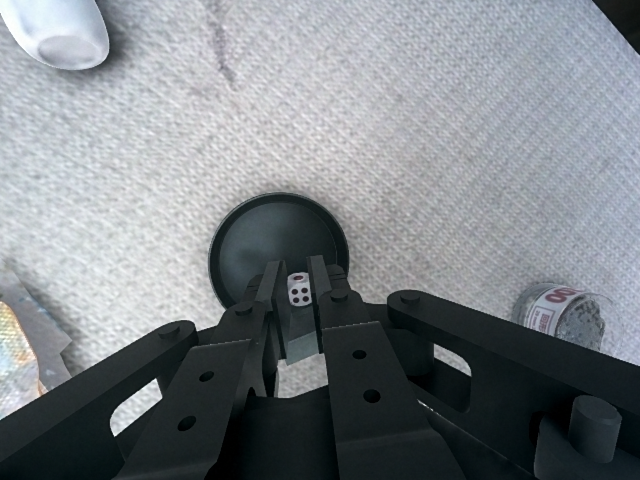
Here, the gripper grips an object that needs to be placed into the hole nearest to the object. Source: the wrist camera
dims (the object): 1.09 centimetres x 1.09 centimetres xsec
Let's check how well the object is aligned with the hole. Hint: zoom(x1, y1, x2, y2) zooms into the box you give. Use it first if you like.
zoom(260, 280, 360, 380)
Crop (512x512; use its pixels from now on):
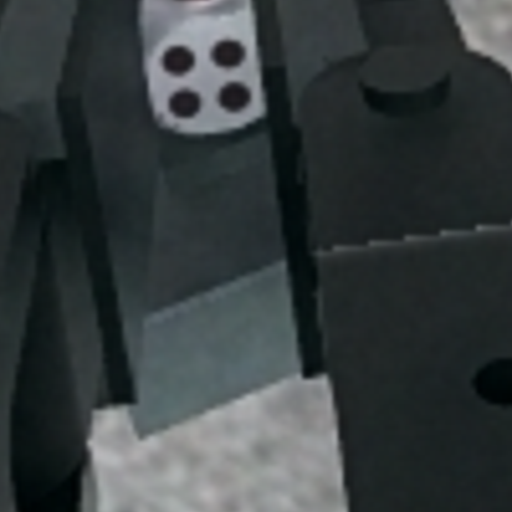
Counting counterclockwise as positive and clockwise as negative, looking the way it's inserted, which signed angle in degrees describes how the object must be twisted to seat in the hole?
13°
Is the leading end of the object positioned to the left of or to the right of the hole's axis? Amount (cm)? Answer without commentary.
left, 0.02 cm
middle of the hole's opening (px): [223, 128]
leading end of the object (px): [213, 100]
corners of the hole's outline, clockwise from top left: [141, 116], [271, 66], [312, 140], [170, 196]
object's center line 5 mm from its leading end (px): [206, 50]
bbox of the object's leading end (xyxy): [149, 59, 279, 144]
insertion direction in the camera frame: [0.22, 0.89, 0.40]
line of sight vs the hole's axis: 55 deg
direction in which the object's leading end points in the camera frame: [0.11, 0.93, 0.35]
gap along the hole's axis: 0.30 cm
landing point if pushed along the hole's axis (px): [221, 127]
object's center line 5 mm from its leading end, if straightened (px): [199, 53]
